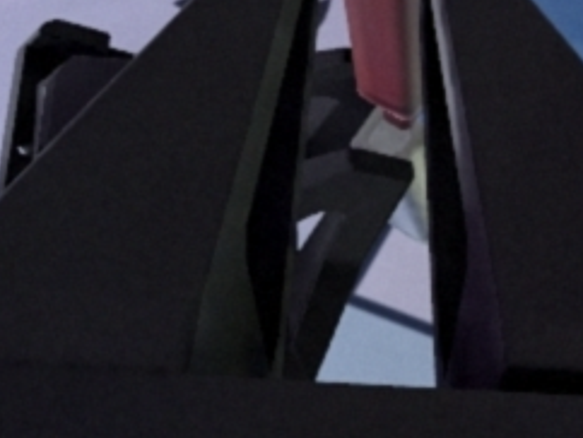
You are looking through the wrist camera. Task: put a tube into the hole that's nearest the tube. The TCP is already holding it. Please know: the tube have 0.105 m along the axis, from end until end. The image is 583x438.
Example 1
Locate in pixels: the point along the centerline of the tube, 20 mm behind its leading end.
(397, 59)
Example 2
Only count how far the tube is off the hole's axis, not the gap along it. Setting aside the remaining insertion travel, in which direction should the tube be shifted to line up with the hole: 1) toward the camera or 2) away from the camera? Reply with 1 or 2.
1
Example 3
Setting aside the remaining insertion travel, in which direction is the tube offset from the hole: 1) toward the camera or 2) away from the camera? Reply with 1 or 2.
2
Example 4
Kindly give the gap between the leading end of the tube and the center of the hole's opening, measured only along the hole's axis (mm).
1.5
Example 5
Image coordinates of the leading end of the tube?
(402, 112)
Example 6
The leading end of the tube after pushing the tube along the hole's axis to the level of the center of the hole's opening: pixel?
(403, 116)
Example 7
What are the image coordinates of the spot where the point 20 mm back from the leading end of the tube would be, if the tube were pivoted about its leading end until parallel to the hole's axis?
(383, 64)
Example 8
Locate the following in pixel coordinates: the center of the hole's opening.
(389, 137)
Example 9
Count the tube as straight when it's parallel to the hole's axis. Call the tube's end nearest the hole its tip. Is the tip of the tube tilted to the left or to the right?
The tip is tilted to the left.
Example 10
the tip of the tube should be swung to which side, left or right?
right
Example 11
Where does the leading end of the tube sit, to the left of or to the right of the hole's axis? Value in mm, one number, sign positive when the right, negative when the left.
3.9
